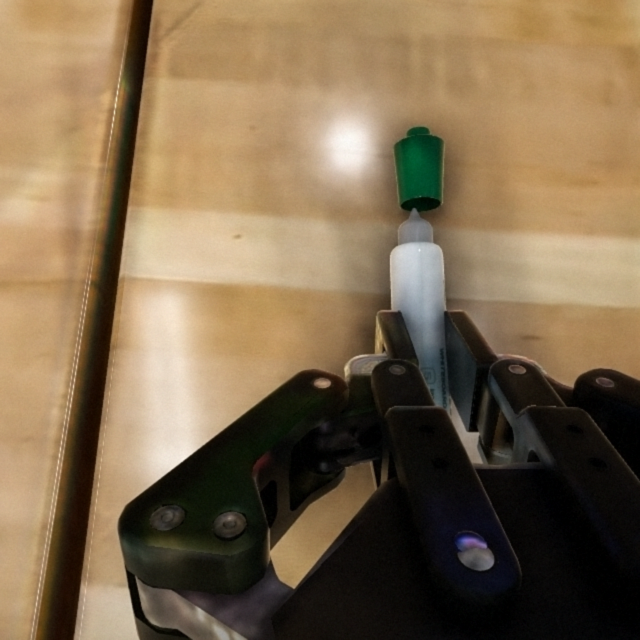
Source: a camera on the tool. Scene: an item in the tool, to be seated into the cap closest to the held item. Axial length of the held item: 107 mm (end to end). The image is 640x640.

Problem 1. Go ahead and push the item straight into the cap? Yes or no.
No. Swing the item's rear end 4 degrees farther from the camera, pivoting on its leading end. Move the item 2.3 mm right and 3.3 mm farther from the camera. Then push it straight in.

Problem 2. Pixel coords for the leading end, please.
(414, 208)

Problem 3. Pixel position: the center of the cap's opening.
(420, 204)

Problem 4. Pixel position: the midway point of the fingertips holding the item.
(418, 336)

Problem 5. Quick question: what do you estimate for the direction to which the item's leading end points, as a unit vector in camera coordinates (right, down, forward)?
[0.00, -0.97, 0.22]

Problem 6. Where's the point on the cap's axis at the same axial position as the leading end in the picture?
(420, 211)

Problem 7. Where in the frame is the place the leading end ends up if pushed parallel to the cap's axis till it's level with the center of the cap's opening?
(413, 201)

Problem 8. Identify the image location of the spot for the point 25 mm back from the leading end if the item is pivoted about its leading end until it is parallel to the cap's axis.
(416, 279)
